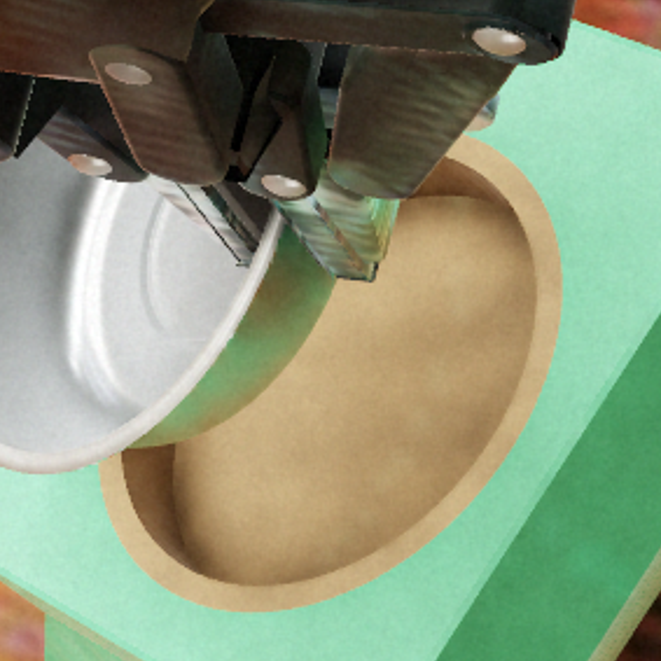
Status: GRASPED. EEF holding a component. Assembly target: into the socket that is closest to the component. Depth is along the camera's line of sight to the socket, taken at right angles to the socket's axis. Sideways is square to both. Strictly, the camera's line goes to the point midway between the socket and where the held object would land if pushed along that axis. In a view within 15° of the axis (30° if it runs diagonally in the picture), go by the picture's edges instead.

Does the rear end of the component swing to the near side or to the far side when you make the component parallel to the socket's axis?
Near side
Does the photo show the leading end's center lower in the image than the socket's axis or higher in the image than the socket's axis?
Higher
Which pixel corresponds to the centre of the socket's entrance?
(321, 363)
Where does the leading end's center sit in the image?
(223, 236)
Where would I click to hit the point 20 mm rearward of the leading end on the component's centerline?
(108, 190)
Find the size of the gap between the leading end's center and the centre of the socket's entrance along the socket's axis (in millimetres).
30.3 mm
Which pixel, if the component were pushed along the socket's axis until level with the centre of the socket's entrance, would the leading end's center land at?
(346, 343)
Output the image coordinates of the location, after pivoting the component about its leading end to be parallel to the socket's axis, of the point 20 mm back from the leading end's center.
(136, 160)
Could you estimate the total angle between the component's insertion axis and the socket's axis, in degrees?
15°
